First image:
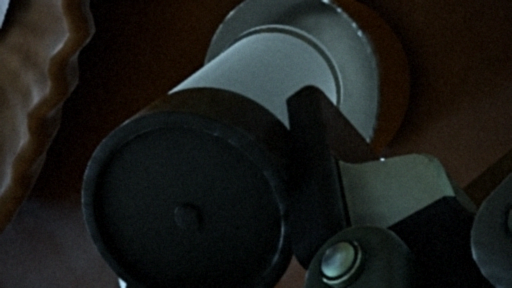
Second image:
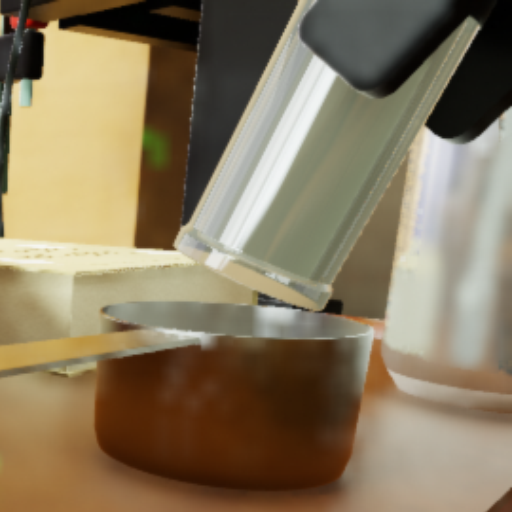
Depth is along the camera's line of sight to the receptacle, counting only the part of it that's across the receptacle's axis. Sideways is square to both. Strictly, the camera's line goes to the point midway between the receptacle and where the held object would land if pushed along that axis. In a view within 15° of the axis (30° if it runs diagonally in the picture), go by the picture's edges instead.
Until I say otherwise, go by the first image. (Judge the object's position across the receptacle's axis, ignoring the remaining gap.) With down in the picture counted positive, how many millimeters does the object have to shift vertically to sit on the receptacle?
1.0 mm

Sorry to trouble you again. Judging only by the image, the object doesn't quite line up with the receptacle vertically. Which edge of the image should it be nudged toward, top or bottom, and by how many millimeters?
Bottom, 1.0 mm

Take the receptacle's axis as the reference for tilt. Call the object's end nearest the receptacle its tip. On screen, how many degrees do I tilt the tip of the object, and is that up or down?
13°, down

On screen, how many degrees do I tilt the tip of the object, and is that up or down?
13°, down

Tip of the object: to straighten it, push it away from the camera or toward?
Toward

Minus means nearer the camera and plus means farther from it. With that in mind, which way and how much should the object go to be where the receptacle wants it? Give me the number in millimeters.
+3.4 mm
